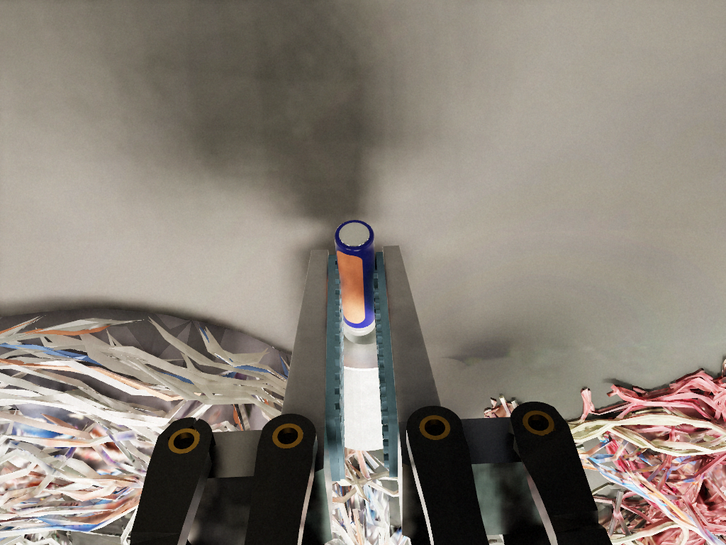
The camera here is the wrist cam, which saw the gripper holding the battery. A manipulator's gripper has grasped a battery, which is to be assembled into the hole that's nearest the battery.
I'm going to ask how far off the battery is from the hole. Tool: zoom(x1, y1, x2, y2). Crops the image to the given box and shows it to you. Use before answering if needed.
zoom(280, 210, 470, 400)
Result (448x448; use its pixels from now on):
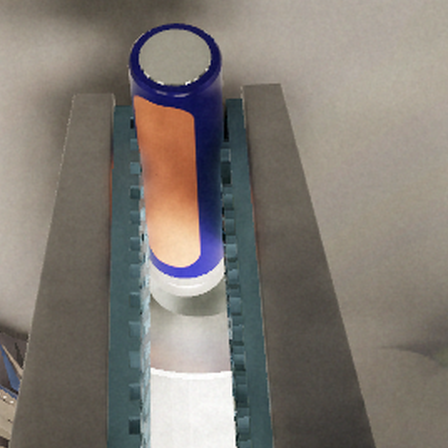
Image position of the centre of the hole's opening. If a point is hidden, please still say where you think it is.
(199, 281)
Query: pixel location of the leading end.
(187, 268)
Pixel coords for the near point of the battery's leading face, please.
(188, 302)
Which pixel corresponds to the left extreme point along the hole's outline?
(148, 282)
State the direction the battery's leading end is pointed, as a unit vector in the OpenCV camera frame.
[0.03, 0.58, 0.81]
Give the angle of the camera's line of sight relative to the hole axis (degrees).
47
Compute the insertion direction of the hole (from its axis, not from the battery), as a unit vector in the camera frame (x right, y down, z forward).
[0.02, 0.79, 0.61]
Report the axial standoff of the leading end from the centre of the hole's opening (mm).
2.9
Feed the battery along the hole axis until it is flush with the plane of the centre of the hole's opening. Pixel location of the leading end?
(187, 285)
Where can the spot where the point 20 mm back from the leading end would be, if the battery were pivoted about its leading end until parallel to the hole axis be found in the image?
(183, 149)
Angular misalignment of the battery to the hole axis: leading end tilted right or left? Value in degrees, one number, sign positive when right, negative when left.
1
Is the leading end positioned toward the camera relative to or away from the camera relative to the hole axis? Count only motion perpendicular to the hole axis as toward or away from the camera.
Toward
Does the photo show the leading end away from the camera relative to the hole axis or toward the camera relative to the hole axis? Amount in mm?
0.6 mm toward
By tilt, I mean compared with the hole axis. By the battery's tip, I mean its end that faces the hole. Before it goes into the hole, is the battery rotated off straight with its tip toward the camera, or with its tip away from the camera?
It's rotated with its tip away from the camera.
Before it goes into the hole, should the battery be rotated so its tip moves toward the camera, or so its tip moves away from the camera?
It should be rotated so its tip moves toward the camera.
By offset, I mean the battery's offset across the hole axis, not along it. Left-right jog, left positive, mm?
-1.6 mm
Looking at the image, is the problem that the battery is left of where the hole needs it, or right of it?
It's left of it.
